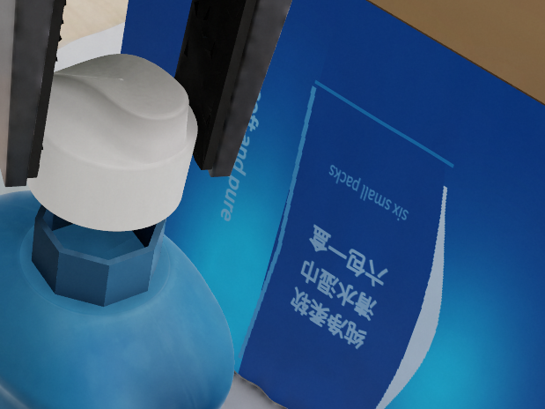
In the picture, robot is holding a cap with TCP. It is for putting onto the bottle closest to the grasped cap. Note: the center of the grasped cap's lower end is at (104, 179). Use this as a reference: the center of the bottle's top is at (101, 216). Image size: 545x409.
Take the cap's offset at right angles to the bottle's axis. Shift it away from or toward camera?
Toward

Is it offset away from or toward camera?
Away

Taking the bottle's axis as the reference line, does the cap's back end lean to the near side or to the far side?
far side

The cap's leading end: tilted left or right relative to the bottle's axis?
left

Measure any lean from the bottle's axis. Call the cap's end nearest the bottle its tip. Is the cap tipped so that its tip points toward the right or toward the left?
Its tip points toward the left.

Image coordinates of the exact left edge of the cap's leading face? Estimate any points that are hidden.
(26, 166)

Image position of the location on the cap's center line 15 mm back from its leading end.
(114, 118)

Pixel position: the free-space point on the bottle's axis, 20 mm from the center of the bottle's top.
(110, 143)

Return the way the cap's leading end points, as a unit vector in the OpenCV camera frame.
[-0.17, 0.74, 0.66]

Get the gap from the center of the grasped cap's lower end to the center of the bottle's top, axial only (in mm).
7.8 mm

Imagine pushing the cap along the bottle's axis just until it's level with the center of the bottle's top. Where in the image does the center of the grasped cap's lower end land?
(101, 206)
